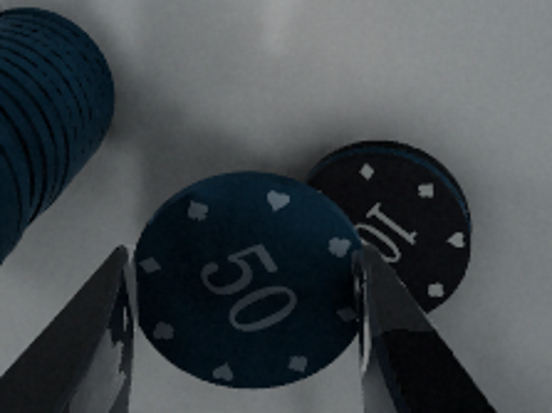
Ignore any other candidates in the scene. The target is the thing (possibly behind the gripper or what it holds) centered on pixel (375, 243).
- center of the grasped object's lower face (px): (250, 278)
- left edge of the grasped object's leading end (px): (132, 265)
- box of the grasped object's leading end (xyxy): [133, 171, 368, 375]
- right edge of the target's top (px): (470, 262)
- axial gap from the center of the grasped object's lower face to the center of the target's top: 30.4 mm
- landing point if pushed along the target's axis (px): (279, 190)
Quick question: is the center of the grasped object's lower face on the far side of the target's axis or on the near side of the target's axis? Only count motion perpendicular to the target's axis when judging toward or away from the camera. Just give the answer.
near side
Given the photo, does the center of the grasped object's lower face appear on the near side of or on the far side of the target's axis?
near side
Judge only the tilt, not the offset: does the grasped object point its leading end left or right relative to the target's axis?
left
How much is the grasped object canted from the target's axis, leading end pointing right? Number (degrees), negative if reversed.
-8.4
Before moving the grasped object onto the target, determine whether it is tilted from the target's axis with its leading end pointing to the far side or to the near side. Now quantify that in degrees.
0.5° to the near side
